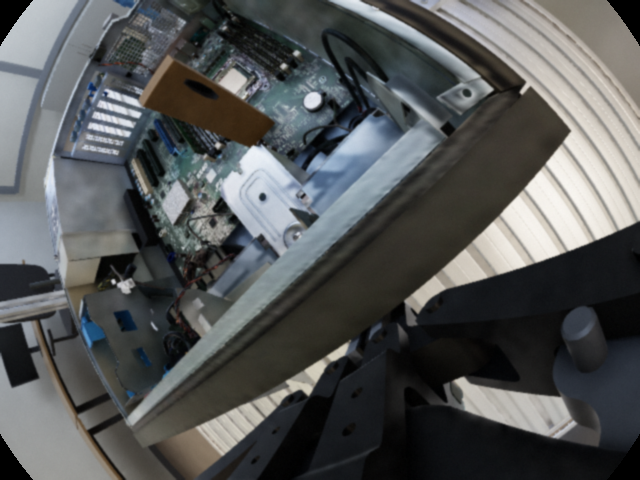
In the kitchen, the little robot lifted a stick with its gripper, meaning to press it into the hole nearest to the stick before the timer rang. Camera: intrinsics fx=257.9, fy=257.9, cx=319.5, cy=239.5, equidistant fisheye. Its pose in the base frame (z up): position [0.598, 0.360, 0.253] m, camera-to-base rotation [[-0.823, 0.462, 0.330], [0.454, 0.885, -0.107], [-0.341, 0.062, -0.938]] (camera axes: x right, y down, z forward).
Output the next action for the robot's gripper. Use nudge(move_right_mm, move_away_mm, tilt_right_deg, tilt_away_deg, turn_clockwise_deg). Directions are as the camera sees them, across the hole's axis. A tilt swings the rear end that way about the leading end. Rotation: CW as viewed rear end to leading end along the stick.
nudge(3.9, -0.3, 1, 6, 0)
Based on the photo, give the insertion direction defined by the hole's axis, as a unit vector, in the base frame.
[0.25, -0.97, 0.00]
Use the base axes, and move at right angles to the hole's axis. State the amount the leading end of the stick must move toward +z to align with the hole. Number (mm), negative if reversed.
-0.7
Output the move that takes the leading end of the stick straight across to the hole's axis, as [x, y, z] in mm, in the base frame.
[-3.7, -0.9, -0.7]
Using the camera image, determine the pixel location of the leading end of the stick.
(304, 212)
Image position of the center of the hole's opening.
(202, 89)
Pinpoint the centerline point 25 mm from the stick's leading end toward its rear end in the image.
(334, 247)
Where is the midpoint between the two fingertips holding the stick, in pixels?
(388, 327)
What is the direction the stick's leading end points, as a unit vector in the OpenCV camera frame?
[-0.61, -0.74, 0.29]
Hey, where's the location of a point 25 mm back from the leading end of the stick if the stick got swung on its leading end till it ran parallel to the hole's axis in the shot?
(335, 247)
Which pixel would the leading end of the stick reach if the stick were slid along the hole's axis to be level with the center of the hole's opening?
(198, 93)
